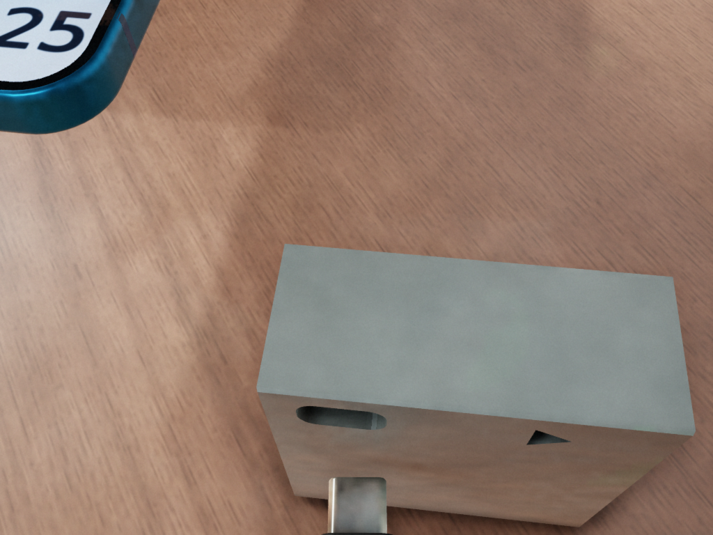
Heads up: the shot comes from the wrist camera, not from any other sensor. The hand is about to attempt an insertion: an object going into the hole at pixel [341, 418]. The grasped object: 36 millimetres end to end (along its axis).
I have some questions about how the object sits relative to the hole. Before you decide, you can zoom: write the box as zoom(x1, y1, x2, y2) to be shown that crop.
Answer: zoom(260, 355, 440, 535)
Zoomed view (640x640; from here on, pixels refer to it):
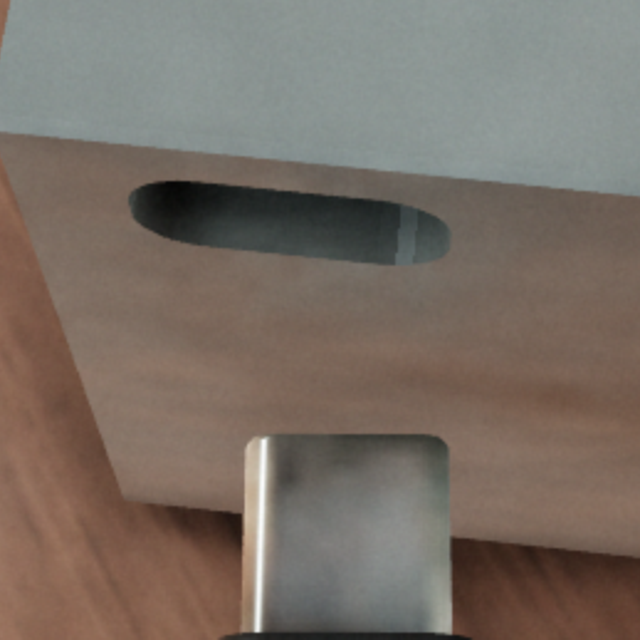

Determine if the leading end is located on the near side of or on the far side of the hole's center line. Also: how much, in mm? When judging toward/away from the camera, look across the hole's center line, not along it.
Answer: Far side, 14.0 mm

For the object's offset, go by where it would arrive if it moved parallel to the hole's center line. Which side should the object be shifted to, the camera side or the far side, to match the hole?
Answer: The camera side, 14.0 mm.

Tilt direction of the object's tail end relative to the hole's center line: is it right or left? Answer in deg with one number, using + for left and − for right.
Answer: -6

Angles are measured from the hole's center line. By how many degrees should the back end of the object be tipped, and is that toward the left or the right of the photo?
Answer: 6°, toward the left.

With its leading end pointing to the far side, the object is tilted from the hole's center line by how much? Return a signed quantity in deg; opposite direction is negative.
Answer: 1

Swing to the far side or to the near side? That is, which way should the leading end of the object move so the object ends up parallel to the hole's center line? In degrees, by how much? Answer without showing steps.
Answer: Near side, 1°

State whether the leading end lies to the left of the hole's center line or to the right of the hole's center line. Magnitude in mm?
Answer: Right, 3.2 mm

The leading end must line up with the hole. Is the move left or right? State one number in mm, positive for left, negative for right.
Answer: 3.2
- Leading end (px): [347, 440]
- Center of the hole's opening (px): [289, 224]
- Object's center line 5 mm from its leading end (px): [346, 567]
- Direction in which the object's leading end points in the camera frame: [0.01, -0.85, 0.53]
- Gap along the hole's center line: 3.9 mm
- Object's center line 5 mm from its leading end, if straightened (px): [333, 566]
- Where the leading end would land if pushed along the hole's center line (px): [357, 345]
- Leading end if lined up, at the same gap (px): [276, 328]
